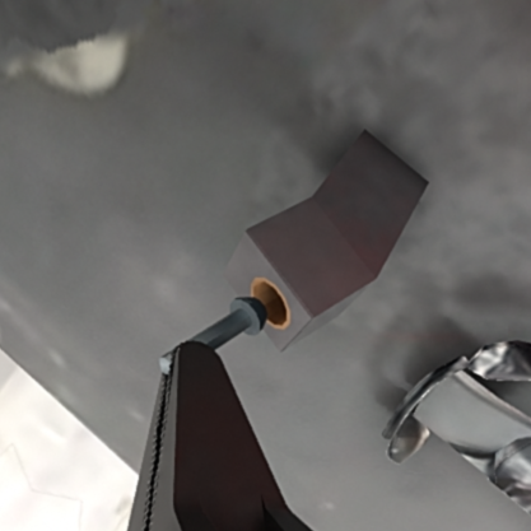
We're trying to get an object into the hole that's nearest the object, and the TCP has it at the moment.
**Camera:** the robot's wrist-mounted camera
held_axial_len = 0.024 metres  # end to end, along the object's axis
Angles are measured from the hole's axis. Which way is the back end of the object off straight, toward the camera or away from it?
Toward the camera, by 7°.
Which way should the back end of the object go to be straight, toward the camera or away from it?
Away from the camera, by 7°.
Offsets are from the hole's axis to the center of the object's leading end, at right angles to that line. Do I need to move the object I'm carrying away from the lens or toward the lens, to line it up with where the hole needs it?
I need to move it away from the lens.
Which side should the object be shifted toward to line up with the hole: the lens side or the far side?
the far side
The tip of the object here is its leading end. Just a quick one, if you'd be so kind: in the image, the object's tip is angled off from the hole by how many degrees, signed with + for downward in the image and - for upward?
-2°
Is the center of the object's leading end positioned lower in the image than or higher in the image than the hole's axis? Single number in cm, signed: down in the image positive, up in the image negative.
0.0
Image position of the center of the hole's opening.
(269, 303)
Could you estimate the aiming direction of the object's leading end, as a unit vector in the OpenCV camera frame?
[0.69, -0.48, 0.54]
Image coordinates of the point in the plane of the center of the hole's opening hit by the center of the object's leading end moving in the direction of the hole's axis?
(282, 295)
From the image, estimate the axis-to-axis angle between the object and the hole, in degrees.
7°
